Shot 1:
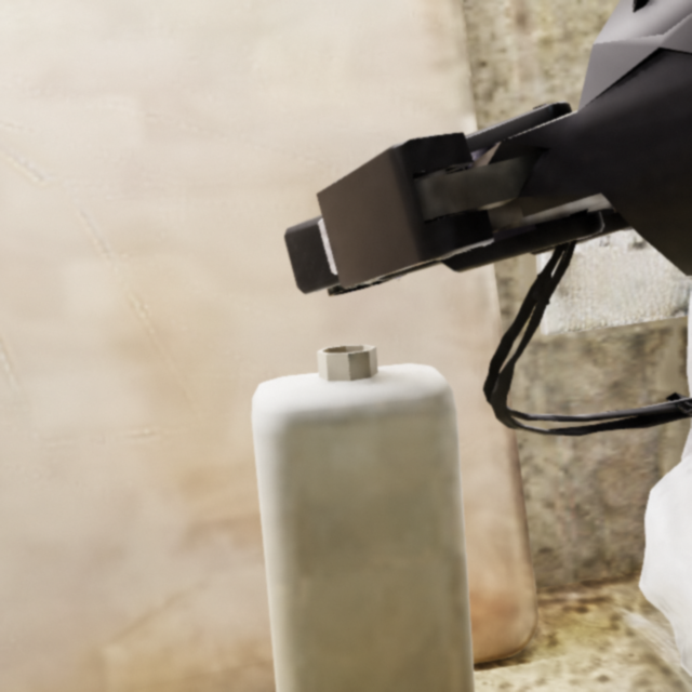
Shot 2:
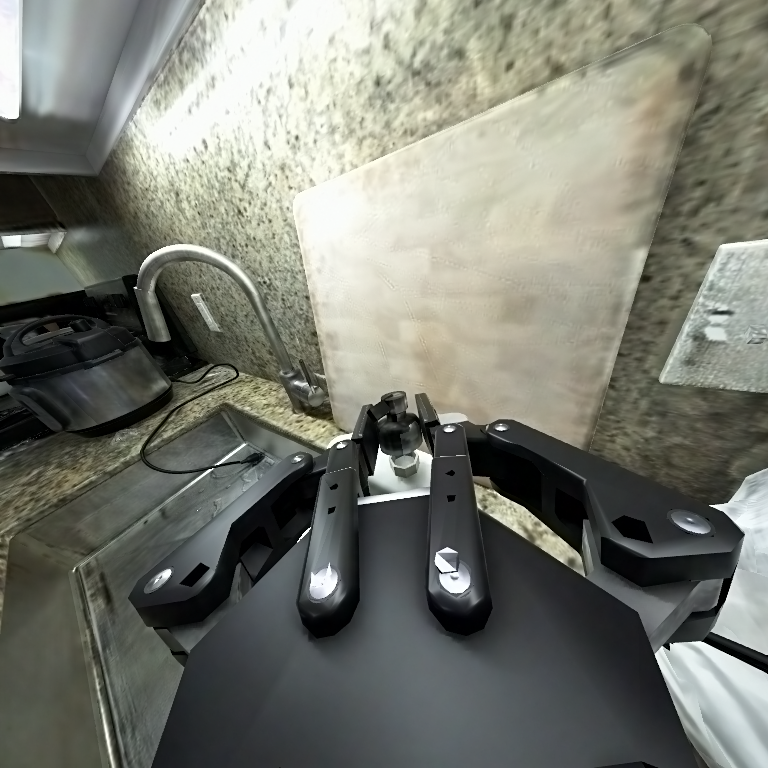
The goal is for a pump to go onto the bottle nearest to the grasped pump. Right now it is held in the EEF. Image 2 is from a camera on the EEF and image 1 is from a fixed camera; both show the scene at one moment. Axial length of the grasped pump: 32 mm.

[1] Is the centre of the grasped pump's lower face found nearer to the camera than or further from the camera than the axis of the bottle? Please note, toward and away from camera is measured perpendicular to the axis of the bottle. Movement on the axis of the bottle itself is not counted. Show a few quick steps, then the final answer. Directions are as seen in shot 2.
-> Shot 2: lower end at (401, 444), bottle at (403, 456)
Shot 1: lower end at (363, 288), bottle at (346, 349)
Let g be the gap along the axis, d the offset away from shot 2's camera, and s the offset to the right in shot 2
s ≈ 0.3 mm
In shot 2 it looks 7.0 mm out along the axis: 0.66 g + 0.75 d = 7.0
In shot 1 it looks 19.5 mm out along the axis: 0.99 g + 0.09 d + 0.11 s = 19.5
Solving: g = 20.5 mm, d = -8.7 mm
So: nearer
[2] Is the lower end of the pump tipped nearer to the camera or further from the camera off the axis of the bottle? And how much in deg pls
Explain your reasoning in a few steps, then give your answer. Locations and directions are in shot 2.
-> Lower end at (401, 444)
30 mm back along its center line: (393, 395)
If it were straight, that would be at (393, 403)
The difference has a component of 8.8 px further from the camera
At about 1.08 px/mm, that's 8.8 / 1.08 = 8.1 mm
Its back end leans asin(8.1 / 30) = 16° that way, so its lower end points nearer to the camera
So: nearer, 16°
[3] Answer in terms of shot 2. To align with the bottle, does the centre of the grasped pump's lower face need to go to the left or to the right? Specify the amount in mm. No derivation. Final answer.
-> left, 0.3 mm
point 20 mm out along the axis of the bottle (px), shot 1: (342, 289)
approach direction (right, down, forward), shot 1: [0.07, 0.99, 0.14]
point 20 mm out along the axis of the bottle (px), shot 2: (399, 434)
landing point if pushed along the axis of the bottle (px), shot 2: (406, 467)
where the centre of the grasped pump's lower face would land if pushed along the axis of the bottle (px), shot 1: (368, 350)
